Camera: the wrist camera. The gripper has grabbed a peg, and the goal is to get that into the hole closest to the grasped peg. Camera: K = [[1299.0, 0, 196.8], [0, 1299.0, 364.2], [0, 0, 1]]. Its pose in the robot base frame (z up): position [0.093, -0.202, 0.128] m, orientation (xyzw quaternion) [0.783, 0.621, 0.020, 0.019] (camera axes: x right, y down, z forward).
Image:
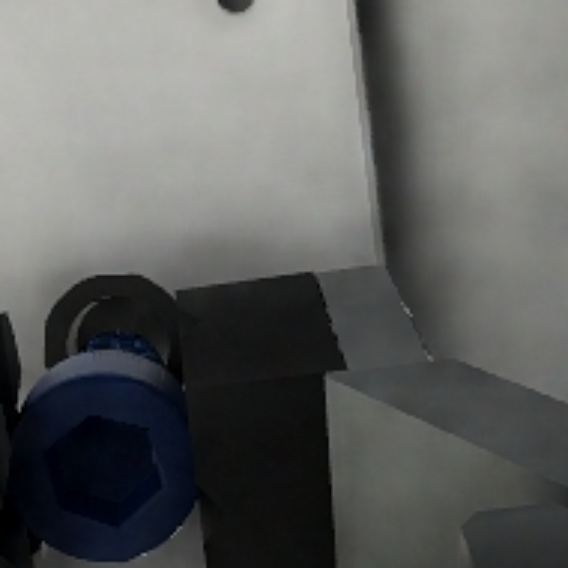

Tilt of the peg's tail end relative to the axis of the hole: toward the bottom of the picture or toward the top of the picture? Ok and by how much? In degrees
down, 9°

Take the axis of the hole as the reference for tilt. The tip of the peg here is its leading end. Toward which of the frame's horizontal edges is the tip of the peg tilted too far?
Toward the top edge

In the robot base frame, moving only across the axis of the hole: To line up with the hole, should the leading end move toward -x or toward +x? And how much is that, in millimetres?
-x, 2 mm

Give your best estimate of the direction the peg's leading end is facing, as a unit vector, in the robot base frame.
[-0.15, 0.02, -0.99]

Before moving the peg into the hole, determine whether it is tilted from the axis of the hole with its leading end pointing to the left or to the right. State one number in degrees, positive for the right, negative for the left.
-1

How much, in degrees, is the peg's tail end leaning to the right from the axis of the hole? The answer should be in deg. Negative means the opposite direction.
1

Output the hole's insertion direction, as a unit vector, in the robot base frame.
[0.00, 0.00, -1.00]

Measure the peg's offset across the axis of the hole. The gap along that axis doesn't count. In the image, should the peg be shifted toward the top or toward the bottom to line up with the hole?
Toward the top

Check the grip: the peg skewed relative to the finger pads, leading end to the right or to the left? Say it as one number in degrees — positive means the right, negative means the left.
0
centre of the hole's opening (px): [118, 346]
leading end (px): [118, 376]
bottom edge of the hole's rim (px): [118, 398]
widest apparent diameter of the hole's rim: 103 px
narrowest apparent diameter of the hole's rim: 102 px
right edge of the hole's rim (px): [169, 346]
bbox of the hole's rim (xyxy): [66, 295, 169, 398]
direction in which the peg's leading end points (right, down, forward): [-0.03, -0.20, 0.98]
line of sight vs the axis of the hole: 4°
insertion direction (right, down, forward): [-0.01, -0.05, 1.00]
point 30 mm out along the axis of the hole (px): [93, 365]

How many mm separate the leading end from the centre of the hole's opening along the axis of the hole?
Can't tell exactly from nearly end-on: about 0 to 5 mm. A look from the side would help.
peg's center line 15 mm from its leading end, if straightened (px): [107, 389]
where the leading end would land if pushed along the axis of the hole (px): [119, 375]
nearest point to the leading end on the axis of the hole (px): [116, 347]
